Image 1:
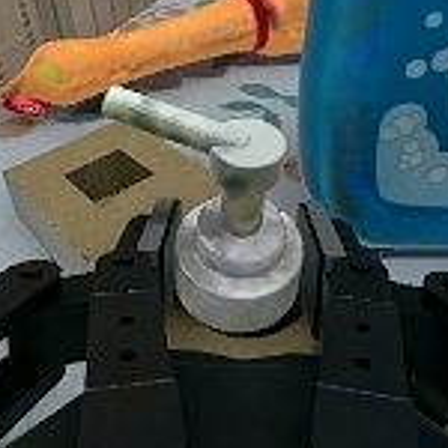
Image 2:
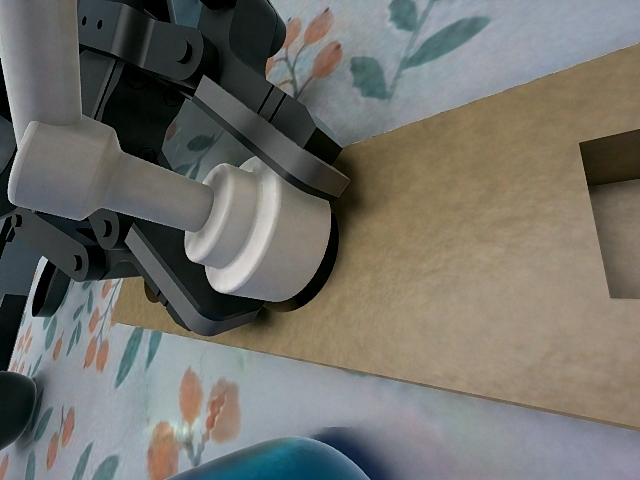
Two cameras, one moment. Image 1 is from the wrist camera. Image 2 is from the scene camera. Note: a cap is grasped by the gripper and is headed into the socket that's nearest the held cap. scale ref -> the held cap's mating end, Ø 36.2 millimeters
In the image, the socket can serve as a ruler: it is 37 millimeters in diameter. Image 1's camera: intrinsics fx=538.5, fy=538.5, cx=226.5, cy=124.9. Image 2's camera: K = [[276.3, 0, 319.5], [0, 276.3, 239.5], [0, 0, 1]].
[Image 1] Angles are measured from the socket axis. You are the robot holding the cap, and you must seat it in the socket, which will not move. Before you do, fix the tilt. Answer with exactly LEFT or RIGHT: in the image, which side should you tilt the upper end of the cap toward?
LEFT
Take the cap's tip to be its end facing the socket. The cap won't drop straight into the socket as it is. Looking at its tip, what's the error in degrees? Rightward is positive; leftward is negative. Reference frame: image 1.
-5.6°
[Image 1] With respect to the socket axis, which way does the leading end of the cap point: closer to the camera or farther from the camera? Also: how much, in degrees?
7.8° farther
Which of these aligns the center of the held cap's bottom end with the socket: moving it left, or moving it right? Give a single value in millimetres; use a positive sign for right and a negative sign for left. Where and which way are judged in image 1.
3
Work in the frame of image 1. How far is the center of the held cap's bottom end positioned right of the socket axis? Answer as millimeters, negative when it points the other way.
-3
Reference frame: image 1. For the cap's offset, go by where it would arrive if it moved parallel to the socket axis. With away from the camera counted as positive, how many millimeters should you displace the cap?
-1 mm
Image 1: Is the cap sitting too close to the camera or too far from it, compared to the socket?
Too far
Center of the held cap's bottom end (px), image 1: (236, 277)
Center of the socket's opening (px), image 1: (248, 285)
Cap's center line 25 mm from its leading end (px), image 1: (241, 220)
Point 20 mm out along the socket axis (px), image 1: (245, 234)
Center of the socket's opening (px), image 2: (286, 248)
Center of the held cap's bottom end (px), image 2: (287, 238)
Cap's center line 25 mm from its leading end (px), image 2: (200, 209)
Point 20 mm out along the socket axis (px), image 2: (230, 229)
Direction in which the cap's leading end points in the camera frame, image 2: [0.72, 0.26, 0.65]
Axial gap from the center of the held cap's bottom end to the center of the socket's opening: 3 mm
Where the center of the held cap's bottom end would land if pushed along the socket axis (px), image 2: (294, 240)
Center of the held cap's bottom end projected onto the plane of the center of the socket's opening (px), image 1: (236, 284)
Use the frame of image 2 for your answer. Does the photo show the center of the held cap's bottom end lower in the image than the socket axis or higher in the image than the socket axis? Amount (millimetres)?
3 mm higher
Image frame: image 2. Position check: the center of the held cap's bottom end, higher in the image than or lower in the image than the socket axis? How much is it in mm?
3 mm higher
